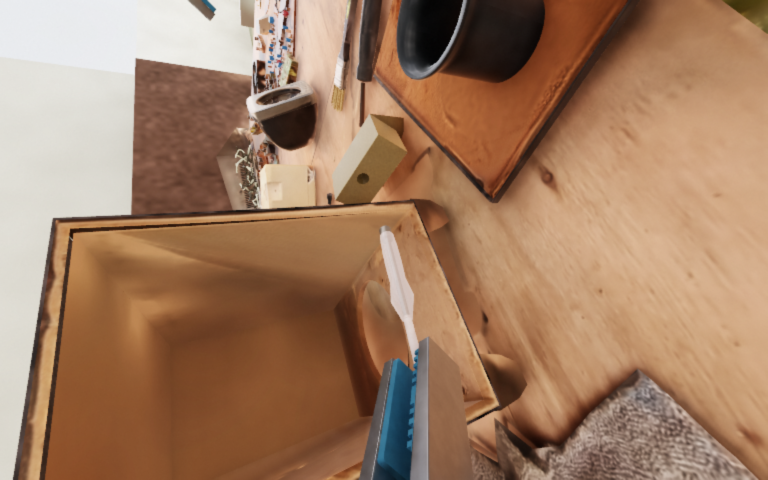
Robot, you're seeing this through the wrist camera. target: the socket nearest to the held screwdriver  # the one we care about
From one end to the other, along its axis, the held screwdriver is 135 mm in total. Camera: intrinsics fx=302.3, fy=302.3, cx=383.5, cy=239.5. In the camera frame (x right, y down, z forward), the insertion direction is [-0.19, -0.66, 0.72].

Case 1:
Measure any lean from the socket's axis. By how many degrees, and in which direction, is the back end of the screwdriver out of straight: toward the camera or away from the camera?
2°, toward the camera
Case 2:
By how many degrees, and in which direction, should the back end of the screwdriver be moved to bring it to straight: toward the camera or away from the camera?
2°, away from the camera
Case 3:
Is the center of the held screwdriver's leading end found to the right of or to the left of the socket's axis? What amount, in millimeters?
6 mm right
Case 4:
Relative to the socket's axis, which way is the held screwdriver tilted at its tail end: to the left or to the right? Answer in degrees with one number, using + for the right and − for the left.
-2
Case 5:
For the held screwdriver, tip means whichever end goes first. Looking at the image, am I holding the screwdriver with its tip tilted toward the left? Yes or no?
No
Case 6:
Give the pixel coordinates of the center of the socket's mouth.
(363, 178)
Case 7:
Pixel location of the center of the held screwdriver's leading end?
(384, 229)
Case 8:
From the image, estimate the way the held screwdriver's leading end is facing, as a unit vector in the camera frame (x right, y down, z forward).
[-0.16, -0.65, 0.74]
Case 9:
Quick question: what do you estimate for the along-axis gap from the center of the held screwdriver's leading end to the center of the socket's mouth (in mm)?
74
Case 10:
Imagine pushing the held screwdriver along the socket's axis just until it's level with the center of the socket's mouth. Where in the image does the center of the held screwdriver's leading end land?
(369, 177)
